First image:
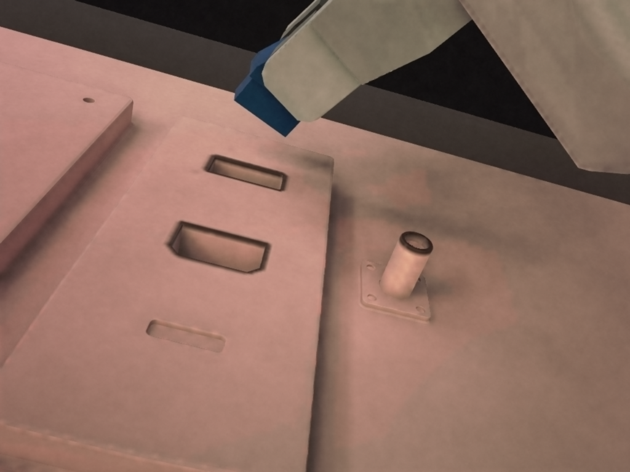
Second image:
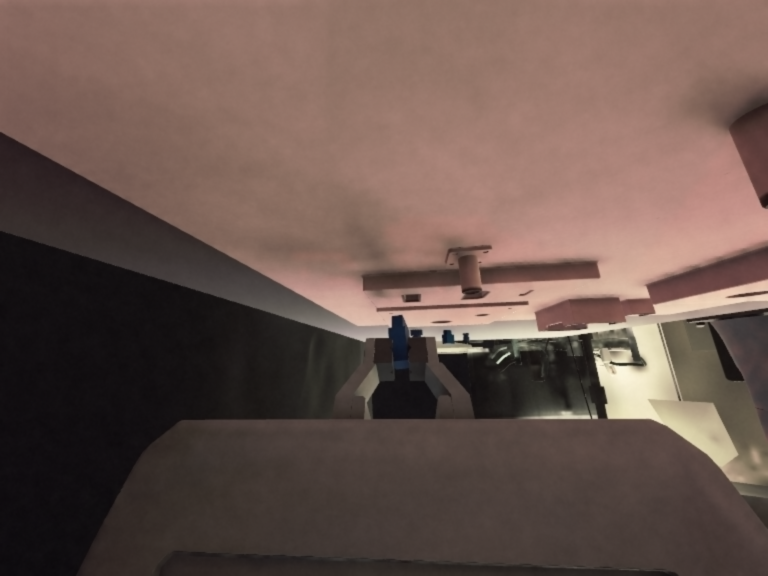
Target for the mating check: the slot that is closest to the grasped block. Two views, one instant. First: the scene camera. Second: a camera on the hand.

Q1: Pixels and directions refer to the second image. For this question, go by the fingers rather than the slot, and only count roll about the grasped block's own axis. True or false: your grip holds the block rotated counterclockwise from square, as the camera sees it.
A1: True

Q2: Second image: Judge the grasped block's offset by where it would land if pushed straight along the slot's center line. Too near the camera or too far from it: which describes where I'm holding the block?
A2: Too far from it.

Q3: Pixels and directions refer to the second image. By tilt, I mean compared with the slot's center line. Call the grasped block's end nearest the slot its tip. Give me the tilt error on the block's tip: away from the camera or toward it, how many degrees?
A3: Away from the camera, 26°

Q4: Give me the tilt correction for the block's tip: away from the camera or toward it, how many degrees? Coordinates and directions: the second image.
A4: Toward the camera, 26°

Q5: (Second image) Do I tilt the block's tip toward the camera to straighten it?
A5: Yes.

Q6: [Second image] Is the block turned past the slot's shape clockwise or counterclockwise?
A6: counterclockwise

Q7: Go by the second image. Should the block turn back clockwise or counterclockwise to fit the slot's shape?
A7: clockwise

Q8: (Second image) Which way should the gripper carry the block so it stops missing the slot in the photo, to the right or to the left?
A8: It should carry it to the right.

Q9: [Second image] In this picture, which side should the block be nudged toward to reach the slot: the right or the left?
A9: It should be nudged toward the right.
